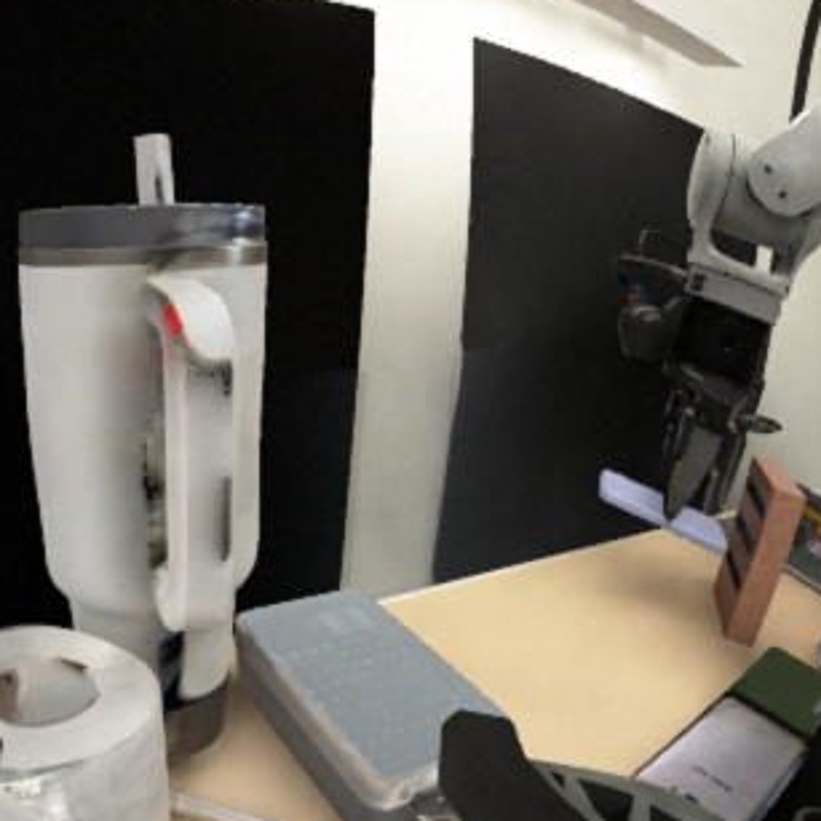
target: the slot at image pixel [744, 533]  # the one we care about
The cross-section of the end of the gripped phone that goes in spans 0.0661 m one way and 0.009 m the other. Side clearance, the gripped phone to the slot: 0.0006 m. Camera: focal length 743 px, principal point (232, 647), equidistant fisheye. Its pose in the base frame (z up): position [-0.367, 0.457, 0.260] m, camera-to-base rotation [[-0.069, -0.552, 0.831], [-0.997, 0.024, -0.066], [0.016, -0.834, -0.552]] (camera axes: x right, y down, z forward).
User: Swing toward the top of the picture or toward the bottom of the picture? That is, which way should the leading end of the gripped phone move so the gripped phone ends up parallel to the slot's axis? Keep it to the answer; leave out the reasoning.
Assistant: up
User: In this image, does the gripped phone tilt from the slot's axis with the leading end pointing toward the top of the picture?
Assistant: no
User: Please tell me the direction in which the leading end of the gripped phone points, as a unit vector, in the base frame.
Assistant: [-0.50, -0.85, -0.17]
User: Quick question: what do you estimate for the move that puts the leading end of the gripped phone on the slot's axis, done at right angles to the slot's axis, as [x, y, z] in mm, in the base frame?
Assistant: [-5.4, 3.2, 12.7]
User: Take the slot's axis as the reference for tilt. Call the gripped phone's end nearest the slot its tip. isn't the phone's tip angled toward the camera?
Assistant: no
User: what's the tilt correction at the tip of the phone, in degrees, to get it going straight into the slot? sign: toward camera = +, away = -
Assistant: +3°
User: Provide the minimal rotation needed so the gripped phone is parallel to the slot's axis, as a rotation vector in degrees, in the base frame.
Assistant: [-8, 5, 0]
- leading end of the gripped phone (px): (722, 539)
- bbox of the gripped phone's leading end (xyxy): [716, 525, 729, 555]
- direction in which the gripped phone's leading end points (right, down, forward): [0.88, 0.40, -0.27]
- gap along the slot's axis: 14.9 mm
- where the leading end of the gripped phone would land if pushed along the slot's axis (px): (738, 544)
